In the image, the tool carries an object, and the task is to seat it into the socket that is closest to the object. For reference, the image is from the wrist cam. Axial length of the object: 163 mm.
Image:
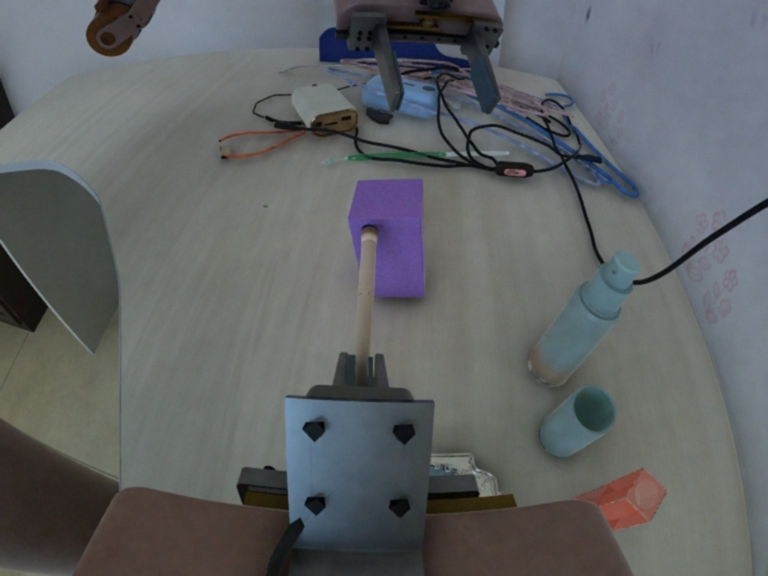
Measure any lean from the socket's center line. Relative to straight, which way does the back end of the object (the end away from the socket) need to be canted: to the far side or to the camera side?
Camera side
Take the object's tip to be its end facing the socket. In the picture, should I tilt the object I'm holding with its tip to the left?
No
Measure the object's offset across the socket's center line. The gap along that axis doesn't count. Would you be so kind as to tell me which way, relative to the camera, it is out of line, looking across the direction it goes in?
Toward the camera
